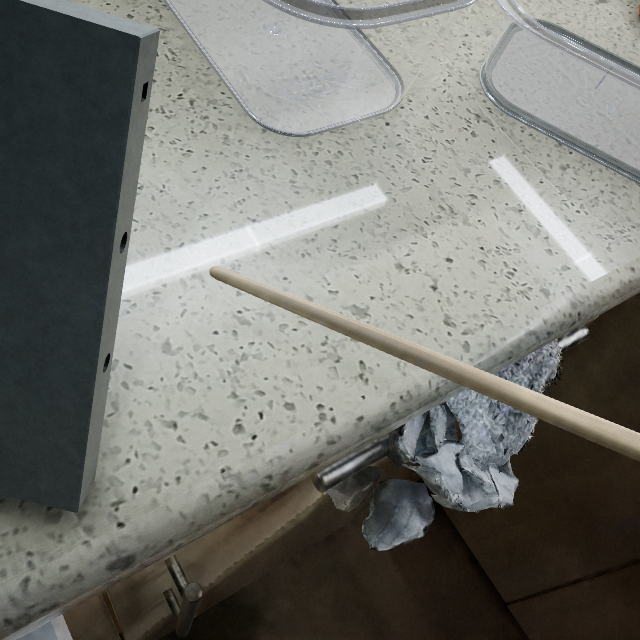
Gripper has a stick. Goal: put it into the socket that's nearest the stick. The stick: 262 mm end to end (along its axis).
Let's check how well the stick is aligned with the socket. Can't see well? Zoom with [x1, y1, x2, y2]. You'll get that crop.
[90, 150, 350, 410]
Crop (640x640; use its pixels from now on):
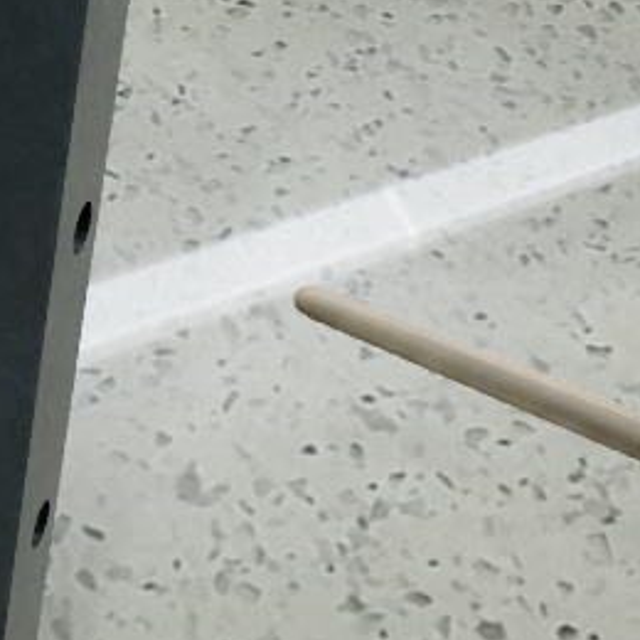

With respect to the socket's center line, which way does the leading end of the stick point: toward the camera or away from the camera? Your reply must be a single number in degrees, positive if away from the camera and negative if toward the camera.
5

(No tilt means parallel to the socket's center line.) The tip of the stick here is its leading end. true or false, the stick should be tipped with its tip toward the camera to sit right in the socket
true

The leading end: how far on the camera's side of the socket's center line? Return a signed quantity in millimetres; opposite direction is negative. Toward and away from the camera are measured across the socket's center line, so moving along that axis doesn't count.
-1.3

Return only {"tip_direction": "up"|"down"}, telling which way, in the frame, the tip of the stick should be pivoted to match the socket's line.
{"tip_direction": "down"}

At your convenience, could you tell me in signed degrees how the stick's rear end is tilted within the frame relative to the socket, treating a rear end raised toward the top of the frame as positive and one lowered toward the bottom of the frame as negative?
-7°

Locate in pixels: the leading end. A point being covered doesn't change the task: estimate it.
(295,294)

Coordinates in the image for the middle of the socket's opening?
(82,228)

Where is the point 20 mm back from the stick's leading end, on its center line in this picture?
(464,363)

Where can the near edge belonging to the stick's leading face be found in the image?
(292,293)

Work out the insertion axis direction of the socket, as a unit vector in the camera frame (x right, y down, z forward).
[-0.96, -0.26, -0.09]

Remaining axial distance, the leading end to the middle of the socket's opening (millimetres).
23.6 mm

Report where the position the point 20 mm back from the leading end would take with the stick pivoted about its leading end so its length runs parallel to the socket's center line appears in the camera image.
(471,343)

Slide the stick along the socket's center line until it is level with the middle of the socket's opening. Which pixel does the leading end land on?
(83,236)

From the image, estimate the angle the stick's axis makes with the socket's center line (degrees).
9
